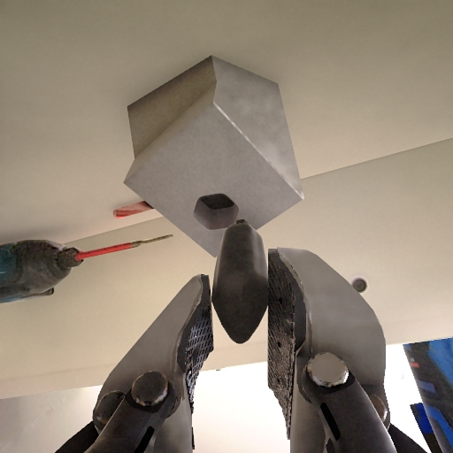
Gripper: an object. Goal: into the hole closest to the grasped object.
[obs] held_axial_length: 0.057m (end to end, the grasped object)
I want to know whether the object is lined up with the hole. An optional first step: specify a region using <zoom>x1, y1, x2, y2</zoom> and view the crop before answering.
<zoom>130, 170, 350, 390</zoom>
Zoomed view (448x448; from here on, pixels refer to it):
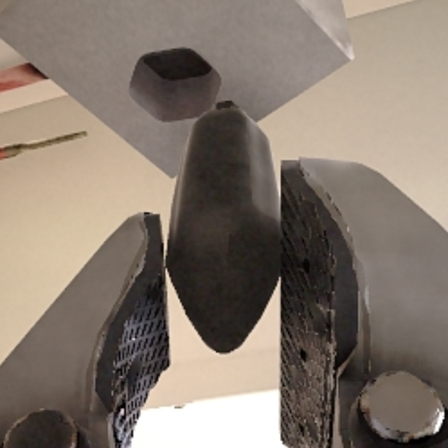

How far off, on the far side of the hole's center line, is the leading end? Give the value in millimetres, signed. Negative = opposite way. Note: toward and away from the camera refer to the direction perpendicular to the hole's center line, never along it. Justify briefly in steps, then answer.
Leading end at (226, 111), hole at (174, 86)
Gap along the axis ≈ 4.3 mm
Pushed straight in, it lands at (226, 98)
Its miss has a component of 9.2 px away from the camera
Scale that way ≈ 3.93 px/mm
Offset = 9.2 / 3.93 = 2.3 mm
=> 2.3
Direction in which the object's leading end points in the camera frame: [0.04, -0.60, 0.80]
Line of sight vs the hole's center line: 36°
